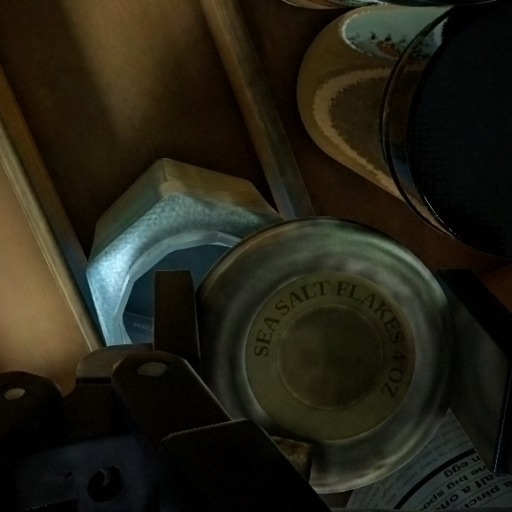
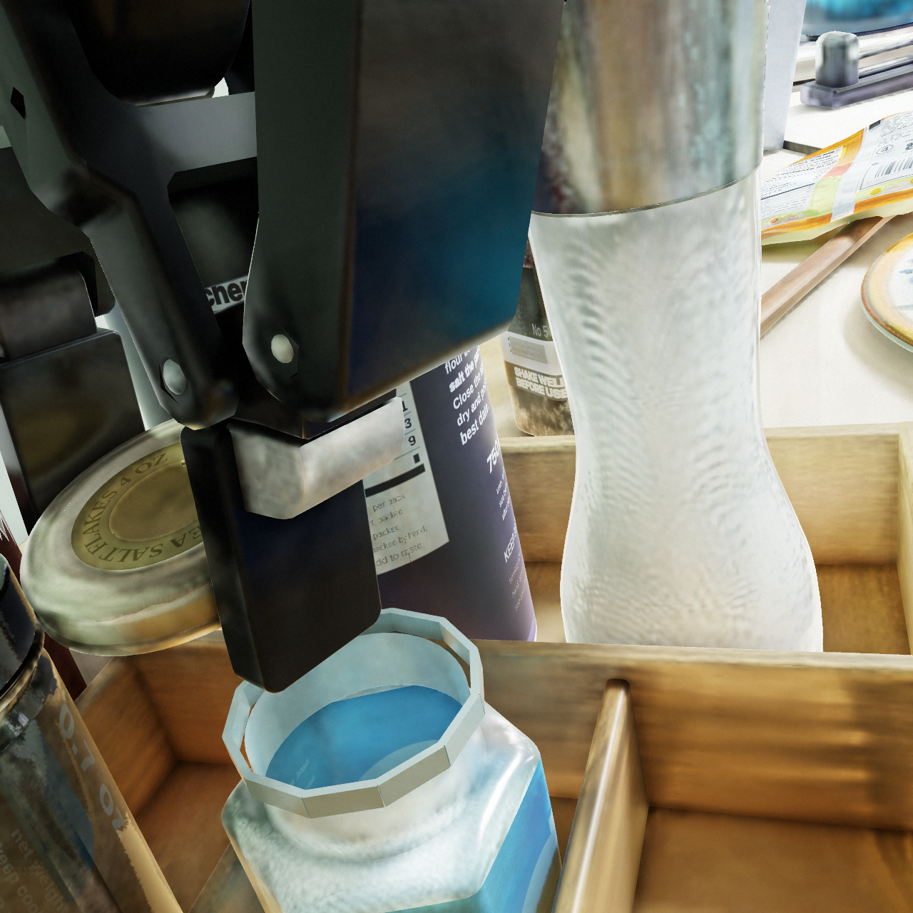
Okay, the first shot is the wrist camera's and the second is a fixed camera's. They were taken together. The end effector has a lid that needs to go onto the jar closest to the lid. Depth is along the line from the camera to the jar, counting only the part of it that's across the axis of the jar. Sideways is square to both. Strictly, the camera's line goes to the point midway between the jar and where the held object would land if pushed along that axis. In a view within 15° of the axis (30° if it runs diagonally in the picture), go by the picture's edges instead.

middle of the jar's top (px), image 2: (352, 691)
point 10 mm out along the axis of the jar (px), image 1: (214, 346)
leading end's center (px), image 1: (316, 351)
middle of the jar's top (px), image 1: (209, 330)
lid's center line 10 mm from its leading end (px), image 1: (328, 364)
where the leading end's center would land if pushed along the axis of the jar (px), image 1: (283, 298)
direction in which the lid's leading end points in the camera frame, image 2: [0.28, 0.78, 0.56]
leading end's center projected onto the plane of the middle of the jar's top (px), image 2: (257, 686)
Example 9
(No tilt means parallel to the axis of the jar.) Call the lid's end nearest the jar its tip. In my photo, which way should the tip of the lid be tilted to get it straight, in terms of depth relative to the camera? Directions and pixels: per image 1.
Toward the camera
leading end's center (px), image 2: (195, 529)
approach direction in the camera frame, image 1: [-0.07, -0.23, 0.97]
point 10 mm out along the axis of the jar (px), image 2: (336, 643)
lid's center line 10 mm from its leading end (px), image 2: (166, 479)
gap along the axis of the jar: 31.9 mm
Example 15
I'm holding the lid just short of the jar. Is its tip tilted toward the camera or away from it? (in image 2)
Away from the camera.
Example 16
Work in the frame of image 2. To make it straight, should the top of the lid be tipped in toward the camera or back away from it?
It should be tipped 6 degrees back away from the camera.
